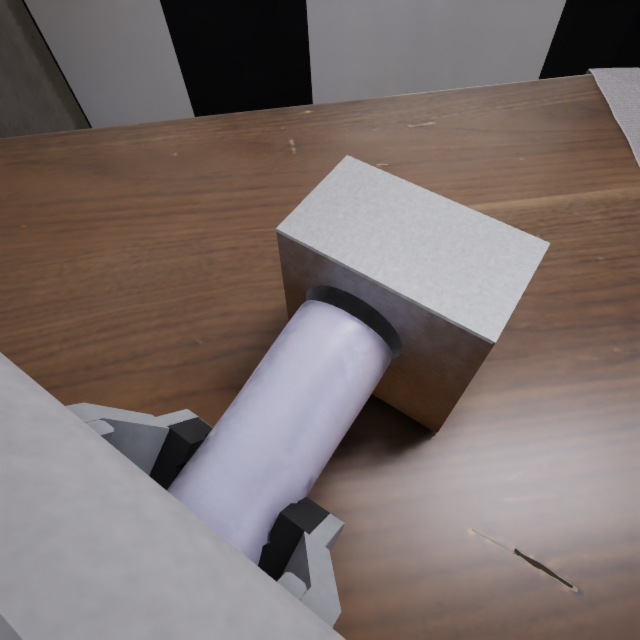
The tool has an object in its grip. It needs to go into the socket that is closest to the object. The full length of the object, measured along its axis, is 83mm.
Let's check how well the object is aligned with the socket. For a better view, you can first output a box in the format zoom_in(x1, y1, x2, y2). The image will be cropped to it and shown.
zoom_in(180, 170, 570, 560)
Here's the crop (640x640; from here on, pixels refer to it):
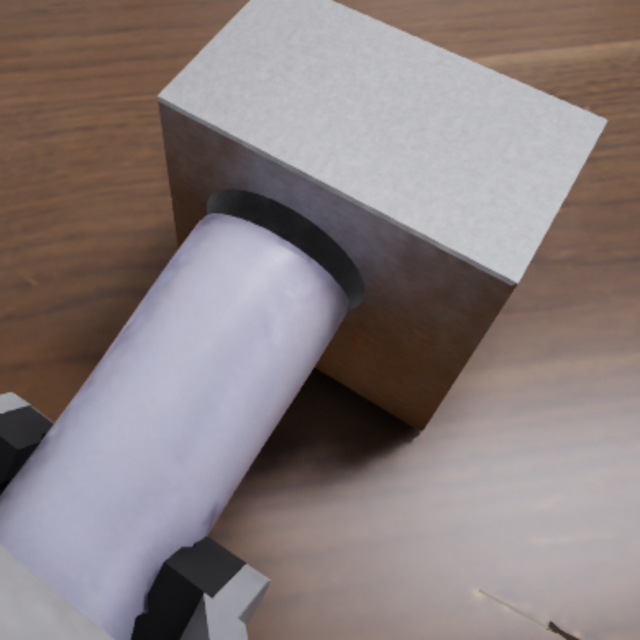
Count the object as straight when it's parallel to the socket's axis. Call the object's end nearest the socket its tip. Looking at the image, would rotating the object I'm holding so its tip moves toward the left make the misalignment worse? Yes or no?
Yes
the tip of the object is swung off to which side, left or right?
left
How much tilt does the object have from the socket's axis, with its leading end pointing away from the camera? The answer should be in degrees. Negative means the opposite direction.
-8.0
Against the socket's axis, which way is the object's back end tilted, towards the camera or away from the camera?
Away
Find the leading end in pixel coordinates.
x=275, y=261
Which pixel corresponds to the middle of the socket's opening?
x=282, y=251
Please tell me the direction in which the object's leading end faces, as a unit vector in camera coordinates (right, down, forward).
[0.55, -0.78, 0.30]
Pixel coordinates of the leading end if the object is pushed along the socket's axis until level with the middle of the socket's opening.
x=282, y=252
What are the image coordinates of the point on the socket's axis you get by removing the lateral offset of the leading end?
x=275, y=261
